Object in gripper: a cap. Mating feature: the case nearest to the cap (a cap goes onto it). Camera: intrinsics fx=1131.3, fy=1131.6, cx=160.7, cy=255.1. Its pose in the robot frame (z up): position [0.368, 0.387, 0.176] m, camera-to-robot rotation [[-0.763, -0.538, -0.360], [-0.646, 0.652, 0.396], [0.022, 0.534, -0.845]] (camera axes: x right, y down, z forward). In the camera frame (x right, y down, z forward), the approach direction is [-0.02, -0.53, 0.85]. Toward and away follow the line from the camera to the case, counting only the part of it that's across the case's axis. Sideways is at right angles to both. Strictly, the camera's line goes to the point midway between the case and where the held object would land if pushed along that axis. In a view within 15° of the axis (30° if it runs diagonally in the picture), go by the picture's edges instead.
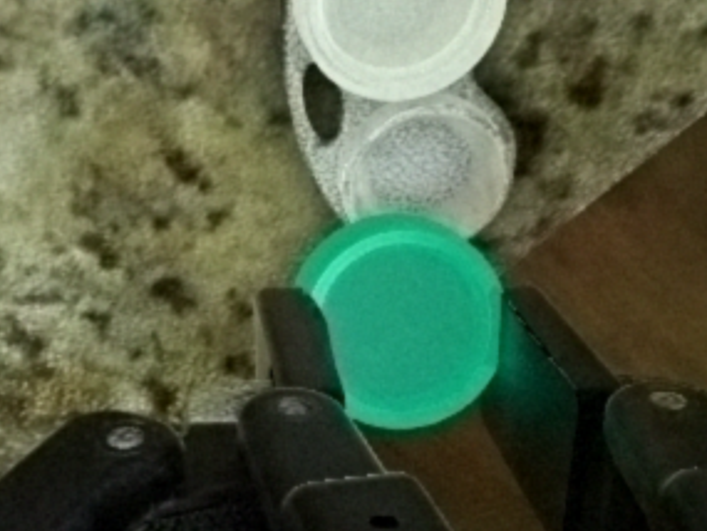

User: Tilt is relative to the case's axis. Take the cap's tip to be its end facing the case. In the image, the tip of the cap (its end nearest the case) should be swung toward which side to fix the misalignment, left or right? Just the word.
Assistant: right

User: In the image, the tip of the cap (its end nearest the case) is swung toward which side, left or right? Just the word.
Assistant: left
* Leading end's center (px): (391, 316)
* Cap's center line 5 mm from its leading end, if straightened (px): (398, 336)
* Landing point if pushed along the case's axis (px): (363, 232)

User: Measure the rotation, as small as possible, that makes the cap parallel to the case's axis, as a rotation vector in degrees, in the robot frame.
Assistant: [-18, -16, 0]

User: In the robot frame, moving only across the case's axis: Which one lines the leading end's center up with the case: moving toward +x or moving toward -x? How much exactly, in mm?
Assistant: -x, 1 mm
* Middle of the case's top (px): (427, 184)
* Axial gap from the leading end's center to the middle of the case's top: 24 mm
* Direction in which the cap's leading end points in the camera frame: [-0.01, -0.14, 0.99]
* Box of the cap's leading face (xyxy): [287, 213, 495, 416]

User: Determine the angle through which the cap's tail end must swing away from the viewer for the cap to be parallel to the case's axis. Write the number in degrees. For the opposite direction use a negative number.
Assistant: +22

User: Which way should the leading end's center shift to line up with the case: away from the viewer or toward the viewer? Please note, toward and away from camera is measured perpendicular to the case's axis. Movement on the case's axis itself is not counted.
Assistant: Toward

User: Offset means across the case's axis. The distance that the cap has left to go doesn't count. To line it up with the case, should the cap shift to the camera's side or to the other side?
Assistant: the camera's side
